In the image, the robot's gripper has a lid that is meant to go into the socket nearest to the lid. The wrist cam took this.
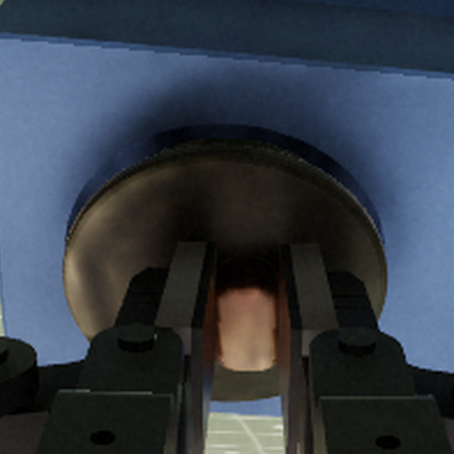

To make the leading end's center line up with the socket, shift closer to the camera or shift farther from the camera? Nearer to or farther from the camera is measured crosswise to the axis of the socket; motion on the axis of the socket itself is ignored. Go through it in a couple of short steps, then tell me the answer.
Leading end at [226, 245], socket at [224, 263]
Gap along the axis ≈ 0.3 mm
Pushed straight in, it lands at [226, 245]
Its miss has a component of 19.0 px closer to the camera
Scale that way ≈ 4.05 px/mm
Offset = 19.0 / 4.05 = 4.7 mm
Final answer: farther
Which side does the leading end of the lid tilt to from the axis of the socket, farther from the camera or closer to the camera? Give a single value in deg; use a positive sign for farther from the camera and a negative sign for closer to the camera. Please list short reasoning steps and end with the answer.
Leading end at [226, 245]
20 mm back along its center line: [223, 315]
If it were straight, that would be at [222, 314]
The difference has a component of 0.4 px farther from the camera
At about 4.24 px/mm, that's 0.4 / 4.24 = 0.1 mm
Its rear end leans asin(0.1 / 20) = 0° that way
Final answer: 0
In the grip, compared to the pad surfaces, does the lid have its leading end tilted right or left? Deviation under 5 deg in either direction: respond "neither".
neither
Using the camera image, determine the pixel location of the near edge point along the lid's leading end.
[232, 136]
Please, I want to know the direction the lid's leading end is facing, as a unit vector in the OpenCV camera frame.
[-0.02, -0.48, 0.88]
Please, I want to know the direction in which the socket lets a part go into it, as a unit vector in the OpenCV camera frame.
[-0.01, -0.47, 0.88]
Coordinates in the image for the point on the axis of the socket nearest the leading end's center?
[224, 264]
